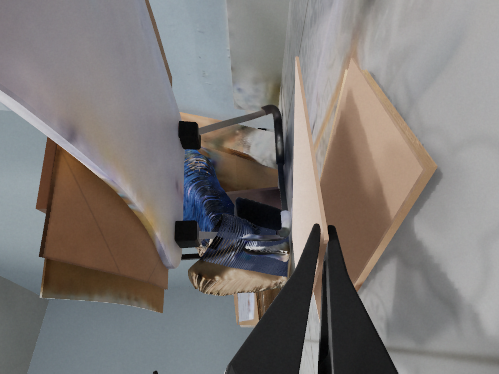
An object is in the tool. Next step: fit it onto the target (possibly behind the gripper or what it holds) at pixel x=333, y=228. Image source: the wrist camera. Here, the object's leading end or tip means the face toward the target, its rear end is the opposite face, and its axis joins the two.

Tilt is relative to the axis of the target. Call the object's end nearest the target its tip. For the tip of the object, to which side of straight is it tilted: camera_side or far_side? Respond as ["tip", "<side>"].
["tip", "camera_side"]
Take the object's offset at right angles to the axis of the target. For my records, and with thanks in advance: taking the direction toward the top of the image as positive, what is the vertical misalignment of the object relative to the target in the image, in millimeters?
-6.9 mm
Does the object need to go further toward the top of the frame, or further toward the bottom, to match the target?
Further toward the top
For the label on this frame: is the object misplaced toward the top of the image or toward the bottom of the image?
Bottom
